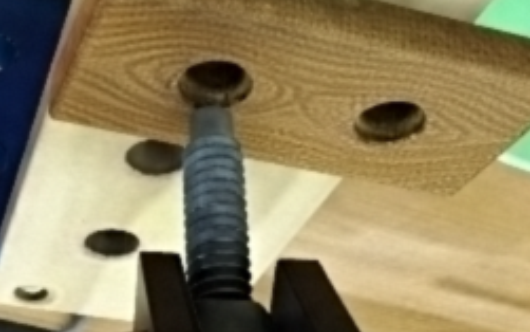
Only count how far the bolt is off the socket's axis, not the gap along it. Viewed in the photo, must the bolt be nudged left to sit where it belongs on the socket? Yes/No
No

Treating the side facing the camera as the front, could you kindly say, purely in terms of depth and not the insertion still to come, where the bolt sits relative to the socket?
Behind it

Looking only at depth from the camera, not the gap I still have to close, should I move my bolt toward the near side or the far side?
Toward the near side.

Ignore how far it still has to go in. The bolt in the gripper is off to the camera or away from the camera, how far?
Away from the camera, 7 mm.
